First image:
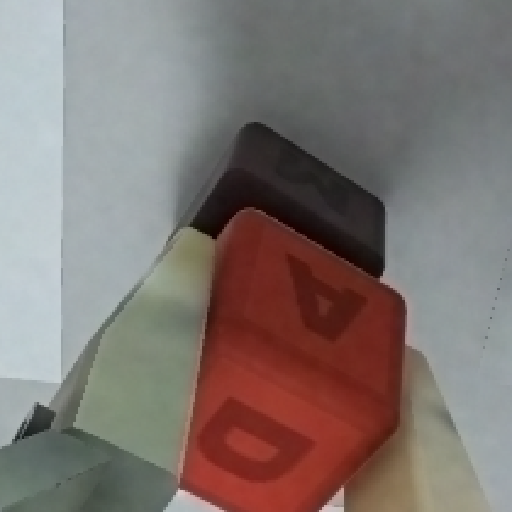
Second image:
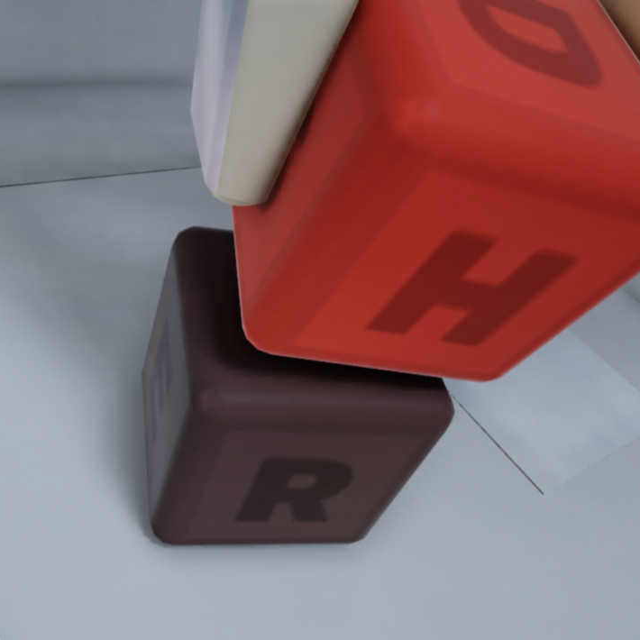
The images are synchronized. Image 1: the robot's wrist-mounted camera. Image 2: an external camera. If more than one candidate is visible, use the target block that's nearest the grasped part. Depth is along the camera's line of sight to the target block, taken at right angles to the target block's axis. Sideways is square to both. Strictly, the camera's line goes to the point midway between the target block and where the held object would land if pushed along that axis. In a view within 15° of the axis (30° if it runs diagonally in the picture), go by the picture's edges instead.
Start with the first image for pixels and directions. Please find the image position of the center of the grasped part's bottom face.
(279, 309)
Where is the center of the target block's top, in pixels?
(260, 291)
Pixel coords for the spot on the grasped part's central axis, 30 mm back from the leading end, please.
(256, 426)
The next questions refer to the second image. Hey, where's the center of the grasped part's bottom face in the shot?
(350, 264)
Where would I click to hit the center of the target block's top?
(312, 306)
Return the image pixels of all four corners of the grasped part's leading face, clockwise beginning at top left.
(222, 148), (428, 198), (489, 390), (240, 357)
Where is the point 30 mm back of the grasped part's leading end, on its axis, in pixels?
(500, 70)
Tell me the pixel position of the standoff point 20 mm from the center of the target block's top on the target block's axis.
(369, 178)
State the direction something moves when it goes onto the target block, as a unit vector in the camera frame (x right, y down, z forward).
[-0.26, 0.70, 0.66]
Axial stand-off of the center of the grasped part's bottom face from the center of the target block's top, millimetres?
6 mm
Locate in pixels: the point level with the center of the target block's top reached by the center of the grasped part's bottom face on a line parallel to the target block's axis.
(333, 300)
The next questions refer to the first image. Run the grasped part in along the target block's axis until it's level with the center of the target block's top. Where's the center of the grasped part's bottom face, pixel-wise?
(282, 293)
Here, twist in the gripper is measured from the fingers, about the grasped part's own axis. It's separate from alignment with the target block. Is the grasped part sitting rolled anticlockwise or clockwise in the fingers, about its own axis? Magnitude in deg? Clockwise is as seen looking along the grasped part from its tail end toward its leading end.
clockwise, 1°
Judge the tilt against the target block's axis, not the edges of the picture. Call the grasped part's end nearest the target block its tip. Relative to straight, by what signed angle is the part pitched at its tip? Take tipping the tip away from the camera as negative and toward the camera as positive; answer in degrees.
+12°
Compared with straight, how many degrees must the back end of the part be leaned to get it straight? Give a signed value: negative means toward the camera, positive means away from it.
-12°
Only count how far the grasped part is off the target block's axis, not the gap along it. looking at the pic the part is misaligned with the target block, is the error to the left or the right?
to the right
